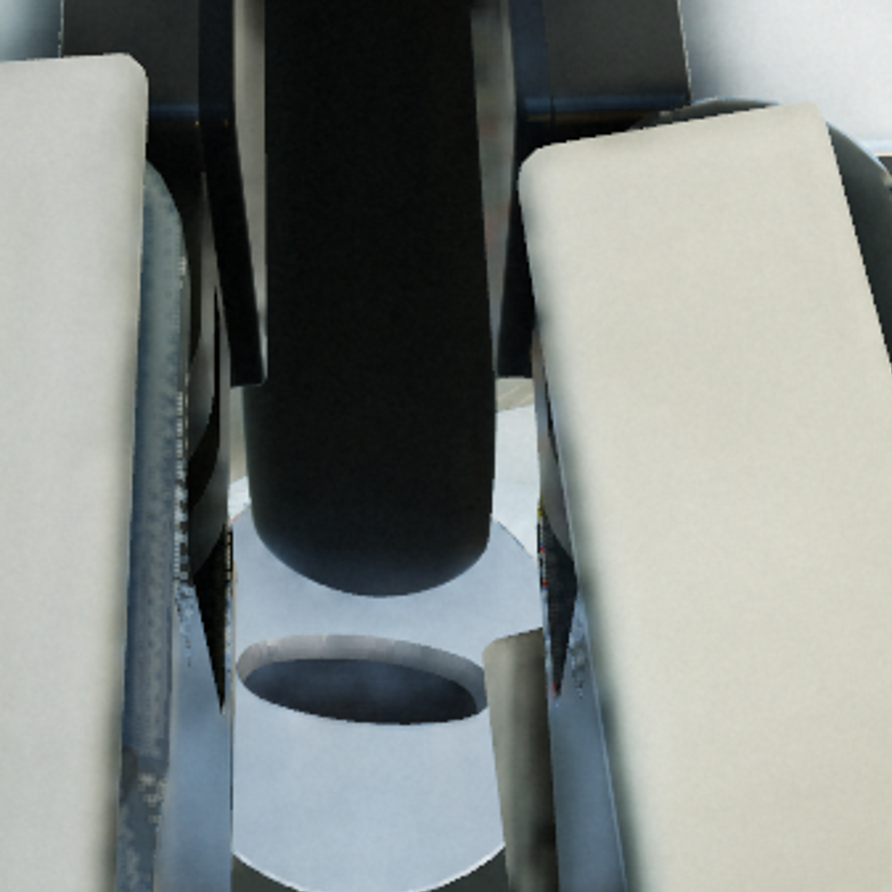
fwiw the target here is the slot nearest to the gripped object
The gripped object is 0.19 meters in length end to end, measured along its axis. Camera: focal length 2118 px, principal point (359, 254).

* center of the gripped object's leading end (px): (369, 585)
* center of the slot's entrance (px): (364, 679)
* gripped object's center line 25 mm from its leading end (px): (371, 426)
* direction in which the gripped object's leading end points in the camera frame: [0.00, 0.60, 0.80]
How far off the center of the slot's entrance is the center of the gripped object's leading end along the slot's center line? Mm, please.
Unclear from nearly end-on: roughly 8 to 29 mm. A side view would help.
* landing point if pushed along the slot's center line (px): (365, 606)
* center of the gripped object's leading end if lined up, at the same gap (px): (368, 663)
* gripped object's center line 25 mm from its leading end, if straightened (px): (378, 537)
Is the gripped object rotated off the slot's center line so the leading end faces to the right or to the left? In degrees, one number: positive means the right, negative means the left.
1
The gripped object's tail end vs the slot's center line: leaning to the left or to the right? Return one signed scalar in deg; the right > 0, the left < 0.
-1
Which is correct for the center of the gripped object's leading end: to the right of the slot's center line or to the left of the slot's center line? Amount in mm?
right, 0.1 mm
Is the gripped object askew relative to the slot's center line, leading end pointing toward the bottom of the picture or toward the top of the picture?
down
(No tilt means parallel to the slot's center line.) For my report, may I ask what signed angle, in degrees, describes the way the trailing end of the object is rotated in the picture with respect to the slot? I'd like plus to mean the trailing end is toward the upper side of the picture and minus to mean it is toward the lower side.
+20°
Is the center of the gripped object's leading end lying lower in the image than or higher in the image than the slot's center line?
higher
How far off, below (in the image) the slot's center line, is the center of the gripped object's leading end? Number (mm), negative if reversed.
-6.5
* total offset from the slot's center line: 6.5 mm
